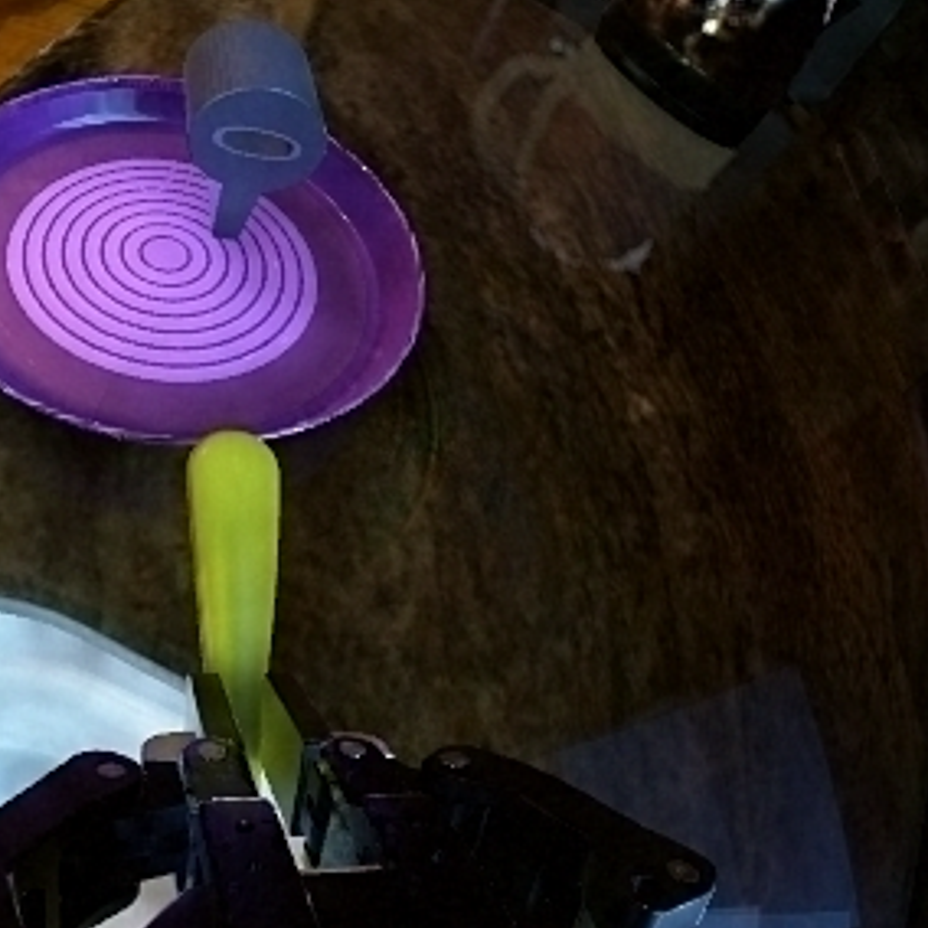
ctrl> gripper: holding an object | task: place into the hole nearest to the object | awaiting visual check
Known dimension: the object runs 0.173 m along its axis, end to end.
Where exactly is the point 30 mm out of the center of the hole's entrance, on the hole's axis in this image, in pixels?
(265, 200)
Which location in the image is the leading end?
(232, 430)
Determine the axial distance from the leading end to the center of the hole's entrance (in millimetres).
113.1 mm
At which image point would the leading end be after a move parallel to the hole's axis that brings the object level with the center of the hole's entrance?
(216, 145)
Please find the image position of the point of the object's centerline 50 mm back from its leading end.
(234, 634)
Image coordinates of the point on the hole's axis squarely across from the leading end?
(287, 429)
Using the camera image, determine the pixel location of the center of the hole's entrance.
(257, 143)
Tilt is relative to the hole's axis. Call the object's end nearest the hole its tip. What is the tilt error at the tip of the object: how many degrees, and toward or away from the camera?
13.8° toward the camera
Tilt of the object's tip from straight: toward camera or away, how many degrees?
Toward, 13.8°
